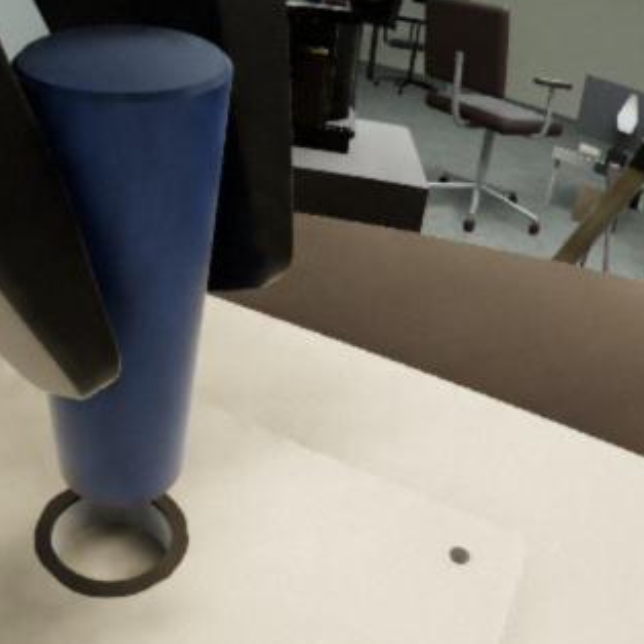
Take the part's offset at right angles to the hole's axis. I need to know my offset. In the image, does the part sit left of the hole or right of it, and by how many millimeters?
Right of it, 2 mm

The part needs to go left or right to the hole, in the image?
Left

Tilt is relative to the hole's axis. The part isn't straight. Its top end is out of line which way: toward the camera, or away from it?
toward
